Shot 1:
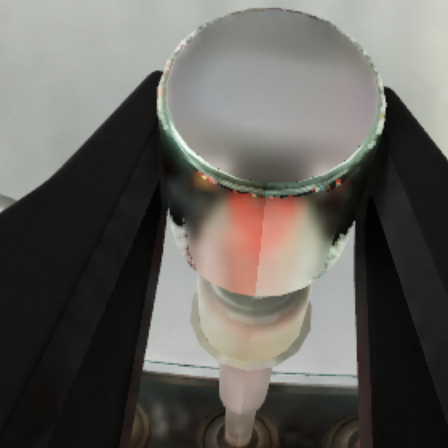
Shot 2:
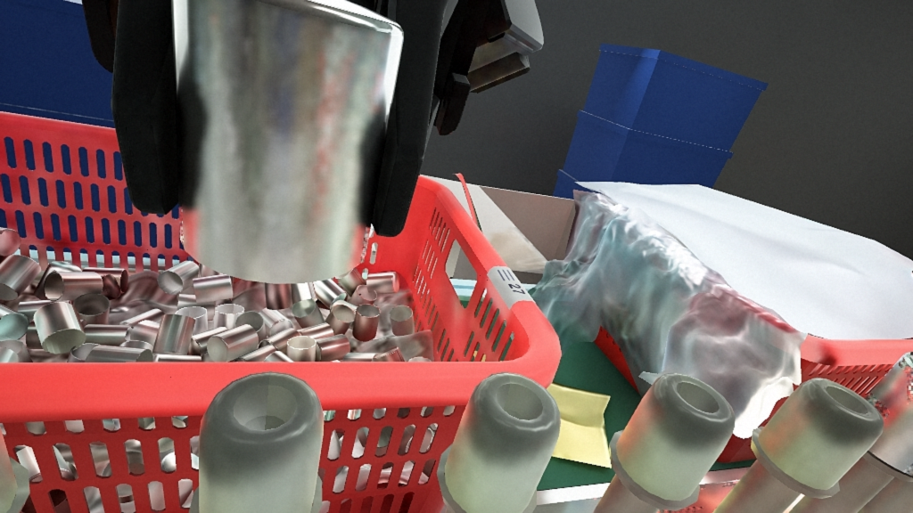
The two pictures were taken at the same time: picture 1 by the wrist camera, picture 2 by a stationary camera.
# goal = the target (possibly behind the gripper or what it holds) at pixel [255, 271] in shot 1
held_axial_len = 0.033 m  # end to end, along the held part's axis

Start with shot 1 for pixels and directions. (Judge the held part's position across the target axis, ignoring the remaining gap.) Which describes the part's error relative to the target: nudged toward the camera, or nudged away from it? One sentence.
It's nudged toward the camera.
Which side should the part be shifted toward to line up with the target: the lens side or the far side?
the far side
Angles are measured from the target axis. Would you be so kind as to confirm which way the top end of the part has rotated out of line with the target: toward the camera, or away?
Away
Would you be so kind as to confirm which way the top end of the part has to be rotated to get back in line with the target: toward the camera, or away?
Toward
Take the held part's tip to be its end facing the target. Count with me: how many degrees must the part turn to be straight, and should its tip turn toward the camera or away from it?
1.7 degrees, away from the camera.
